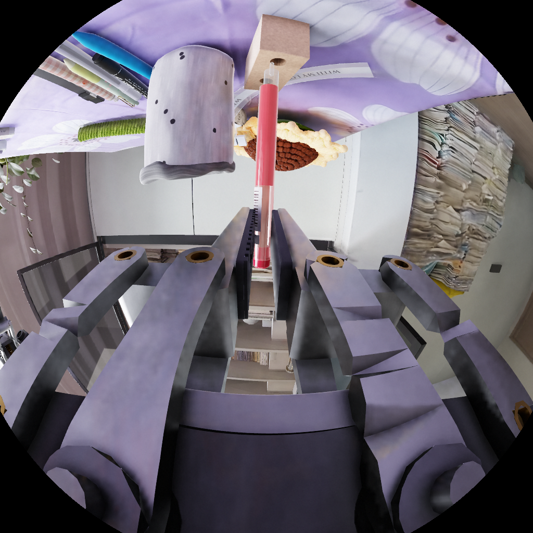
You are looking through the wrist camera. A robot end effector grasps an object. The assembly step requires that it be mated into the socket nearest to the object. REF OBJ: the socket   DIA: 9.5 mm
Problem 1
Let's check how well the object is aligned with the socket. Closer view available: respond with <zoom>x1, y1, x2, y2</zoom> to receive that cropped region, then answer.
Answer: <zoom>220, 30, 320, 130</zoom>
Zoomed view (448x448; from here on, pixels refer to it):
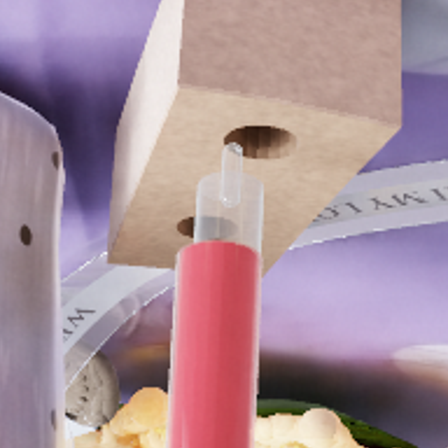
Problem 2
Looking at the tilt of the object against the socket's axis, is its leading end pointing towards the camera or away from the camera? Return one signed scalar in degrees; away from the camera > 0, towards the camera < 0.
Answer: 4
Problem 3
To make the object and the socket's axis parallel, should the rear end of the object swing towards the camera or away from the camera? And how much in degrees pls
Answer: away, 4°
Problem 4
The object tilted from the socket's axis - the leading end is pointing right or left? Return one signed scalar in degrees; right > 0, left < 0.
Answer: 0
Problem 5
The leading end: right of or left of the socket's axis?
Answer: left
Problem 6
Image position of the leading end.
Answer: (233,144)
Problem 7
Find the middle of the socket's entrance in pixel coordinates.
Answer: (261,142)
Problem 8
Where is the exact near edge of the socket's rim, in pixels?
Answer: (263,125)
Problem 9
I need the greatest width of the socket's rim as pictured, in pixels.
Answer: 77 px
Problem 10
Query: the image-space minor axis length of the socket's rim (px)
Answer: 34 px
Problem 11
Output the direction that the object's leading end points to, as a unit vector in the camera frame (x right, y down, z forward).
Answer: [0.04, -0.94, -0.34]
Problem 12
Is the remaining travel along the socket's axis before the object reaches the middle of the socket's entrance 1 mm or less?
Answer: yes
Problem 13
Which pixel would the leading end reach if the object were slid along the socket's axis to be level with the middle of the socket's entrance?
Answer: (233,143)
